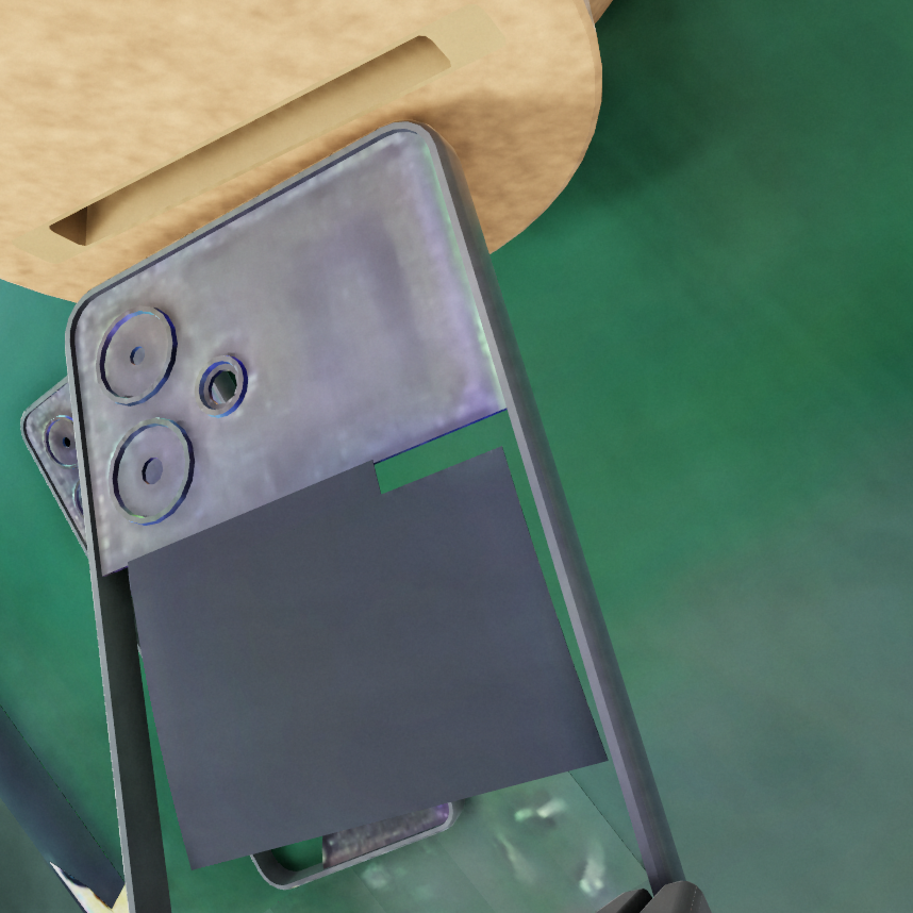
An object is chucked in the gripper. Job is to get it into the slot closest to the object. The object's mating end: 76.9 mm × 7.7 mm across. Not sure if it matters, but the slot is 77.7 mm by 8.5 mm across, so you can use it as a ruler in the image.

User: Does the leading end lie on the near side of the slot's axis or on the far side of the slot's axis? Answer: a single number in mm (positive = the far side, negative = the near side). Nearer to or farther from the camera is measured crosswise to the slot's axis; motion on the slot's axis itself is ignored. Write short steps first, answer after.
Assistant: Leading end at [239, 216], slot at [232, 153]
Gap along the axis ≈ 6.0 mm
Pushed straight in, it lands at [238, 186]
Its miss has a component of 32.6 px to the far side
Scale that way ≈ 3.64 px/mm
Offset = 32.6 / 3.64 = 9.0 mm
=> +9.0
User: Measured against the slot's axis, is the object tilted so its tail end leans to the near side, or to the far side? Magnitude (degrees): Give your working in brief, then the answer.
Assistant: If it were straight, the object would be seen about 57° from end-on
It's seen about 57° from end-on
Its tail end leans 57 - 57 = 0°
=> 0 degrees
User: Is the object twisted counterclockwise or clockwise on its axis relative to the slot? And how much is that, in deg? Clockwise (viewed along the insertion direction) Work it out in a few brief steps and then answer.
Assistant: Across its leading end, its midline runs from [87, 300] to [414, 119]
Matched to the slot, that would run from [94, 303] to [409, 114]
So it's rolled about 3° clockwise
=> 3 degrees clockwise
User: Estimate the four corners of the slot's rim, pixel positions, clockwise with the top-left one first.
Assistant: [45, 227], [424, 32], [454, 65], [84, 247]
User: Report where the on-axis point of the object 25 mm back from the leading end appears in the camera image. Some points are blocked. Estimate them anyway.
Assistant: [268, 350]
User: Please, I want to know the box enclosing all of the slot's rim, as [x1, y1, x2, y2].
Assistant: [45, 32, 454, 247]
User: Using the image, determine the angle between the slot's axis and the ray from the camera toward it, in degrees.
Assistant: 53
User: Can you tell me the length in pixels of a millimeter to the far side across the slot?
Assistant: 3.8
